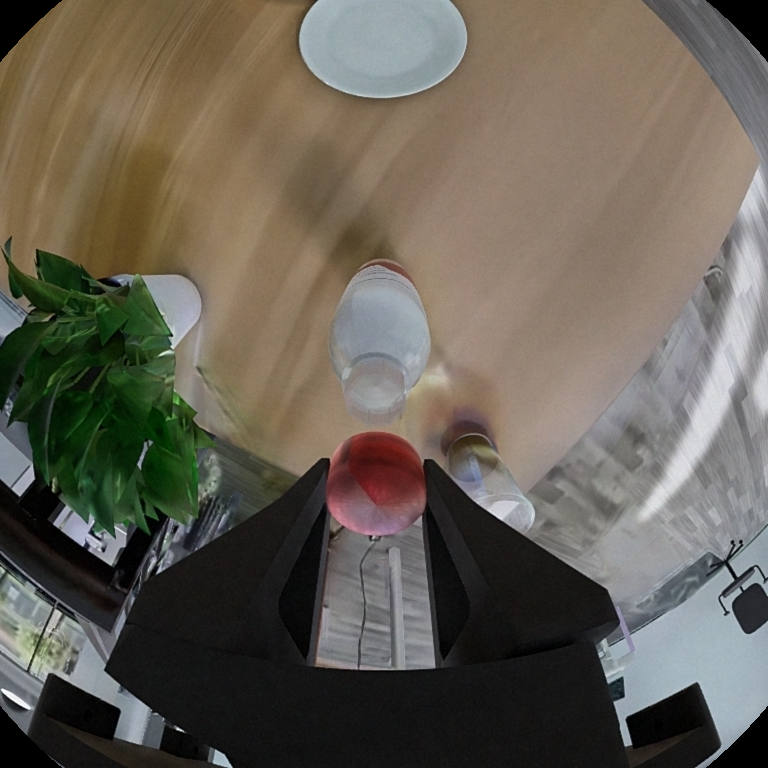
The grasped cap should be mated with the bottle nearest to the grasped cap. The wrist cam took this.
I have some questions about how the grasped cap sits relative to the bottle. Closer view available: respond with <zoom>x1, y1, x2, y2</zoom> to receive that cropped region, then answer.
<zoom>270, 330, 470, 530</zoom>
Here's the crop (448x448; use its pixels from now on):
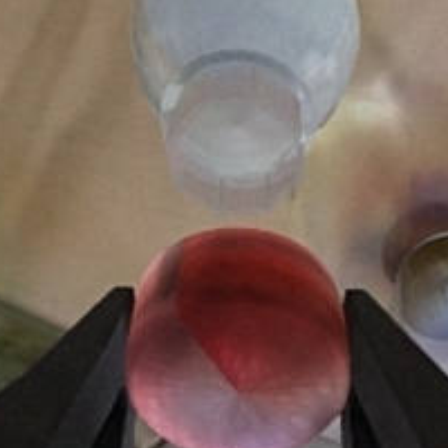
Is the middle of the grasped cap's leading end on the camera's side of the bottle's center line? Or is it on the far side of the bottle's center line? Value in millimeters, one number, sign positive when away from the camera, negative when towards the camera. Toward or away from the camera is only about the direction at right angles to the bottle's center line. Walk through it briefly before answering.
Leading end at (239, 314), bottle at (235, 160)
Gap along the axis ≈ 34.6 mm
Pushed straight on, it lands at (243, 191)
Its miss has a component of 31.2 px away from the camera
Scale that way ≈ 4.47 px/mm
Offset = 31.2 / 4.47 = 7.0 mm
Answer: 7.0
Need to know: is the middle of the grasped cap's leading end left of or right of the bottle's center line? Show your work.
Leading end at (239, 314), bottle at (235, 160)
Gap along the axis ≈ 34.6 mm
Pushed straight on, it lands at (243, 191)
Its miss has a component of 9.2 px right
Scale that way ≈ 5.3 px/mm
Offset = 9.2 / 5.3 = 1.7 mm
Answer: Right
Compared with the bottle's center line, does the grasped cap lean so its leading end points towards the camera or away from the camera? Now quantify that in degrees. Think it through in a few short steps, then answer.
Leading end at (239, 314)
10 mm back along its center line: (239, 358)
If it were straight, that would be at (237, 361)
The difference has a component of 2.9 px towards the camera
At about 4.75 px/mm, that's 2.9 / 4.75 = 0.6 mm
Its tail end leans asin(0.6 / 10) = 3° that way, so its leading end points away from the camera
Answer: Away, 3°
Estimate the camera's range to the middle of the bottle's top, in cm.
14.4 cm
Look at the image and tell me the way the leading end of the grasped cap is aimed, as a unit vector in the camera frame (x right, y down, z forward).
[-0.01, -0.42, 0.91]
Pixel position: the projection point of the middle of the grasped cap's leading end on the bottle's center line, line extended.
(229, 280)
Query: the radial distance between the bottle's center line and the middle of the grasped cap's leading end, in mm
7.2 mm
